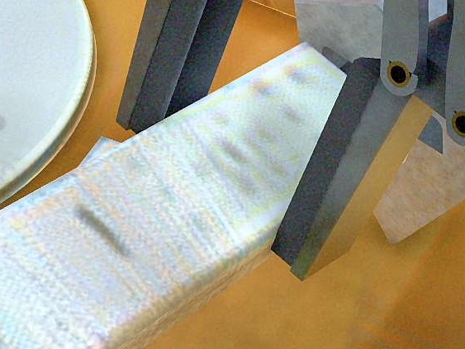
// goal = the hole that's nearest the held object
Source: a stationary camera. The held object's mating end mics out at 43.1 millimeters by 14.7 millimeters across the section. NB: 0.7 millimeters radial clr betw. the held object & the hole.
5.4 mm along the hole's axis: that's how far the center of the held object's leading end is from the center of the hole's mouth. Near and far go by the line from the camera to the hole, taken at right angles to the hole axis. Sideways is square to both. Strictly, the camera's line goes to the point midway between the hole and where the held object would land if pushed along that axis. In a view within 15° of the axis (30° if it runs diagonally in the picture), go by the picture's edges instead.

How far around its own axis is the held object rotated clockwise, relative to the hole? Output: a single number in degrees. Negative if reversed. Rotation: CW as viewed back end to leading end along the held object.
10

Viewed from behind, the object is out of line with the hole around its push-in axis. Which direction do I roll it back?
Counterclockwise

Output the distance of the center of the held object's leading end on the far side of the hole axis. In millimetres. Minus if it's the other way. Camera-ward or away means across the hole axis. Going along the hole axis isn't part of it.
1.8

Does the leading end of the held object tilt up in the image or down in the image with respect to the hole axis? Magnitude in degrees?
down, 7°

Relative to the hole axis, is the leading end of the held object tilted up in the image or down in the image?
down

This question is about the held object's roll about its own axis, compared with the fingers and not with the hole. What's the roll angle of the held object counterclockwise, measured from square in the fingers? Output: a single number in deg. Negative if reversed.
0

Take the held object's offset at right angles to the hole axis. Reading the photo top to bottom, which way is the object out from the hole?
Toward the top

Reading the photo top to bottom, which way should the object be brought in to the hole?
Toward the bottom

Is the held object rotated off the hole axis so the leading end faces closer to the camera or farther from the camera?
farther

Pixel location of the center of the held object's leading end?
[355, 99]

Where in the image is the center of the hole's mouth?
[381, 98]

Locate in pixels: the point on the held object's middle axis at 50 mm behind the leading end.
[236, 172]

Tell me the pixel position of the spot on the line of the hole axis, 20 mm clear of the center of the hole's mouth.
[333, 140]

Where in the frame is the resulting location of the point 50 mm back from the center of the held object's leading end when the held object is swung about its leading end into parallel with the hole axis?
[230, 209]

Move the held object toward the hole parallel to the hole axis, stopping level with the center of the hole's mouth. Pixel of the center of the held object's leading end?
[368, 88]
